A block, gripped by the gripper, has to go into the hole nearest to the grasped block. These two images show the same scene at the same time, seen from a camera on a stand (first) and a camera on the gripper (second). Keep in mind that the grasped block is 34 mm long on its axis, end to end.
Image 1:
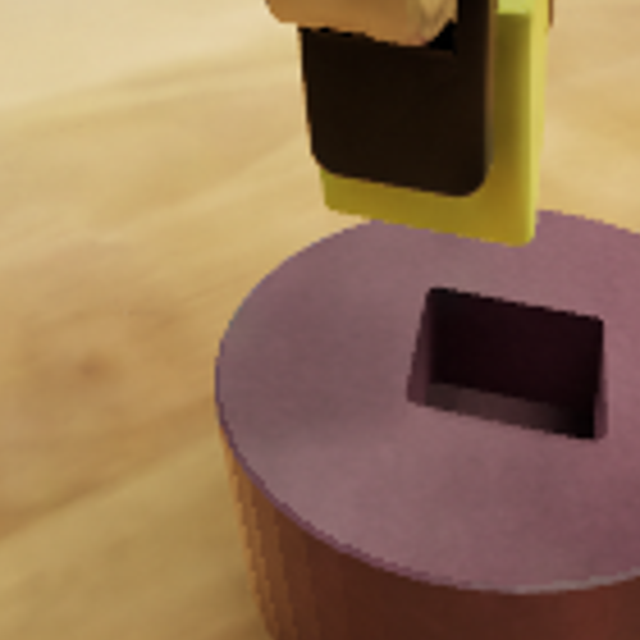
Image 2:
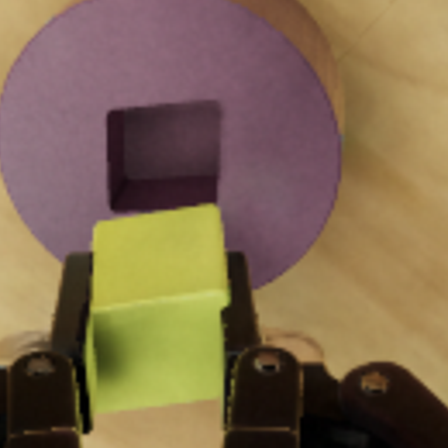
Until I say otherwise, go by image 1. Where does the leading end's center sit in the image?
(439, 162)
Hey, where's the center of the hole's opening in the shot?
(509, 359)
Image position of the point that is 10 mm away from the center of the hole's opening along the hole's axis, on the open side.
(512, 306)
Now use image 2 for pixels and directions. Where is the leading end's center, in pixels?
(156, 263)
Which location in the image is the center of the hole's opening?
(163, 158)
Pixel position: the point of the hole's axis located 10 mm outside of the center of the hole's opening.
(156, 174)
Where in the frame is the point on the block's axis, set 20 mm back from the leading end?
(156, 314)
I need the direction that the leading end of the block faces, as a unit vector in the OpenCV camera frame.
[0.01, -0.60, 0.80]
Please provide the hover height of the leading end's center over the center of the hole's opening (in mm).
34.8
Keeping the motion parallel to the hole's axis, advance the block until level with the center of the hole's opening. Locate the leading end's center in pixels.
(181, 196)
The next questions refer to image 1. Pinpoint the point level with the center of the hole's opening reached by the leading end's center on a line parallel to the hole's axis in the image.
(434, 364)
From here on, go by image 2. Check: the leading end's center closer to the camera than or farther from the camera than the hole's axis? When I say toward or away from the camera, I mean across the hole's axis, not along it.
Farther
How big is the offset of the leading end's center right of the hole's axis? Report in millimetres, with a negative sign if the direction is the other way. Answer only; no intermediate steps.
8.0
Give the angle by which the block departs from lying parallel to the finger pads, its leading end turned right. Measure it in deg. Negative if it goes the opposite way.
0
